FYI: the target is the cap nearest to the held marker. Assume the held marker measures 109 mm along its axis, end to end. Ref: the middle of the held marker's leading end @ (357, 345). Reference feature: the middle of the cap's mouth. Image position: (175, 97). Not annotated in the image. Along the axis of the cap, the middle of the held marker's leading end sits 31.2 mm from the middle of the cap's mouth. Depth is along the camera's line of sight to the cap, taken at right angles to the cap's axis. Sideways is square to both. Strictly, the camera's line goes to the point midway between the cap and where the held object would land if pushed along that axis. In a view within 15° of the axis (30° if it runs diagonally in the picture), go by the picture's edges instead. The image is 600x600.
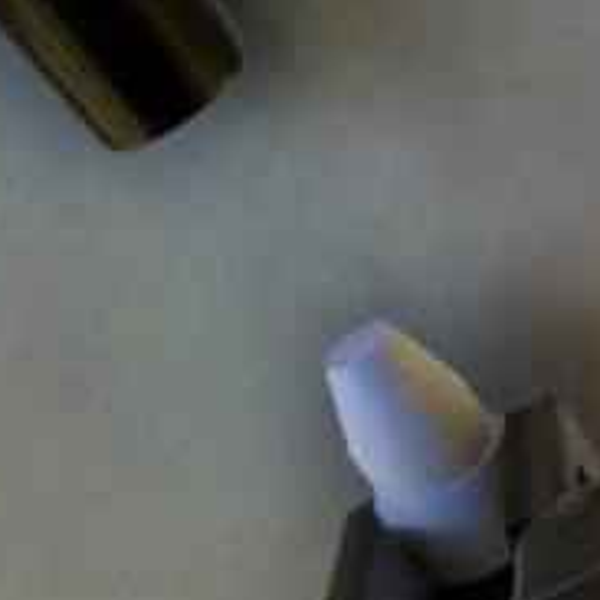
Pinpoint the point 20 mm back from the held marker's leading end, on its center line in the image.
(454, 485)
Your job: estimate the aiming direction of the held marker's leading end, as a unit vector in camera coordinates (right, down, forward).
[-0.50, -0.75, -0.43]
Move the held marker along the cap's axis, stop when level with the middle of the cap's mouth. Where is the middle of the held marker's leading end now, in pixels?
(181, 105)
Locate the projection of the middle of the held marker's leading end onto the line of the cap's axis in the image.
(348, 334)
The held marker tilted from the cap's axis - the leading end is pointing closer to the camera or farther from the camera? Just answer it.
farther
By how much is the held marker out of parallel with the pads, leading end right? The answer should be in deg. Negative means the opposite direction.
0
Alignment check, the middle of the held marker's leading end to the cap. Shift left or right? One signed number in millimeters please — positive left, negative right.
0.0
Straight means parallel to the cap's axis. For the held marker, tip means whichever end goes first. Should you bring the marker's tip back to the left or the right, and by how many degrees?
The left, 2°
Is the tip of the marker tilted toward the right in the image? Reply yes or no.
yes
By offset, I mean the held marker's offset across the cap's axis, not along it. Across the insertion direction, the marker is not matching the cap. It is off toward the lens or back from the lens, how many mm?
Toward the lens, 3.2 mm.
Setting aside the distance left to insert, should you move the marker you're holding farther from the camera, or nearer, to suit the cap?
Farther
